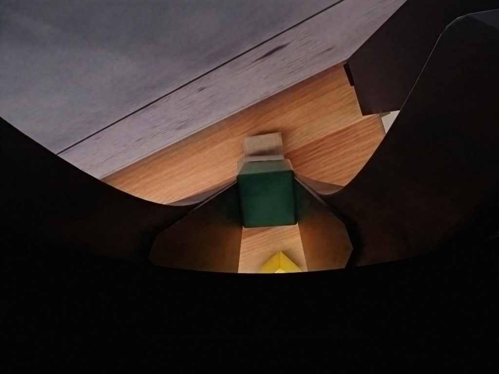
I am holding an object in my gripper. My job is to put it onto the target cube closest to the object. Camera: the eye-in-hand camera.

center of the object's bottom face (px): (267, 184)
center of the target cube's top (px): (260, 184)
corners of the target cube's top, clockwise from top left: (236, 161), (282, 159), (283, 206), (240, 207)
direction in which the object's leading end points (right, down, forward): [0.08, -0.32, 0.94]
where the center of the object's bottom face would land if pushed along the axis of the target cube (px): (268, 182)
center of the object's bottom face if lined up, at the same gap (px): (259, 185)
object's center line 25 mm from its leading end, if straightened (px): (266, 195)
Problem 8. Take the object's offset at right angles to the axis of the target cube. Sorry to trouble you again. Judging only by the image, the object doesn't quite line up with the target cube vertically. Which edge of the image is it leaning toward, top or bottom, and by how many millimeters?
Top, 1.1 mm
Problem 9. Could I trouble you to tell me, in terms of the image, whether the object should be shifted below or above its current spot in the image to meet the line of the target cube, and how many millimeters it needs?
Below, 1.1 mm
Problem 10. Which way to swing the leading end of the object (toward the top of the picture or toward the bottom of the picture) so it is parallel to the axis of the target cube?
down
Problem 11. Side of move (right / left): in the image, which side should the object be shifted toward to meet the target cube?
Left
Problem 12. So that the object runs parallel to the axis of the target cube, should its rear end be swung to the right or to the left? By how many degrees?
left, 2 degrees
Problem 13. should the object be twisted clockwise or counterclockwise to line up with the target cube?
clockwise
